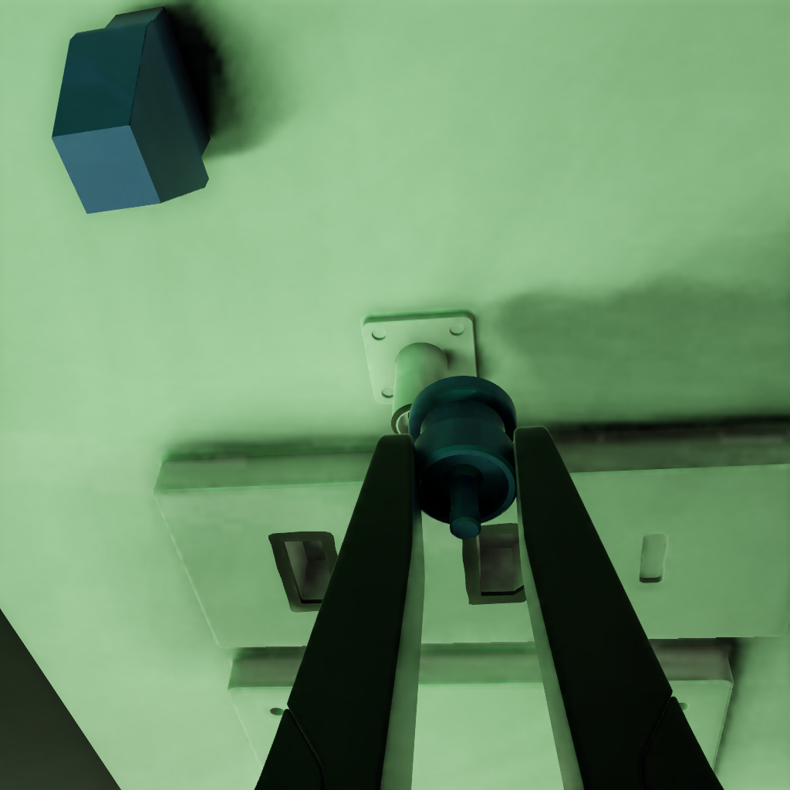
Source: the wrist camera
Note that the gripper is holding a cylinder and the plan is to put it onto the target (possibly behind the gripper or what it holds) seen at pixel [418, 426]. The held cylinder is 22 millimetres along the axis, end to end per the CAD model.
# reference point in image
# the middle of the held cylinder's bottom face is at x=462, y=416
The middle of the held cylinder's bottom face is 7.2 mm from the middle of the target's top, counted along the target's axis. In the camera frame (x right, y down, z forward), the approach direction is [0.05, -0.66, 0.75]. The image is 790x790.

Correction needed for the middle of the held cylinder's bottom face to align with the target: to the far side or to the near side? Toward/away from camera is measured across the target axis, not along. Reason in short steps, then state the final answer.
Leading end at x=462, y=416, target at x=418, y=426
Gap along the axis ≈ 7.2 mm
Pushed straight on, it lands at x=462, y=382
Its miss has a component of 44.9 px to the near side
Scale that way ≈ 5.03 px/mm
Offset = 44.9 / 5.03 = 8.9 mm
Final answer: Far side
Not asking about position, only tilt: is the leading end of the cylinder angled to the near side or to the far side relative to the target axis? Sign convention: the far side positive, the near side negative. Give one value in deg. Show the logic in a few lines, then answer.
Leading end at x=462, y=416
20 mm back along its center line: x=464, y=516
If it were straight, that would be at x=462, y=528
The difference has a component of 11.0 px to the near side
At about 5.41 px/mm, that's 11.0 / 5.41 = 2.0 mm
Its tail end leans asin(2.0 / 20) = 6° that way, so its leading end points to the far side
Final answer: +6
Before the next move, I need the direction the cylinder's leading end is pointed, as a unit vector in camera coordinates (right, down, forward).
[0.05, -0.59, 0.81]
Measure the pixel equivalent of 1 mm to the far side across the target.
4.8
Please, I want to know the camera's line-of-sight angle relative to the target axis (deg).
44
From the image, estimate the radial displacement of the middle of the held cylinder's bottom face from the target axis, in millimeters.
10.9
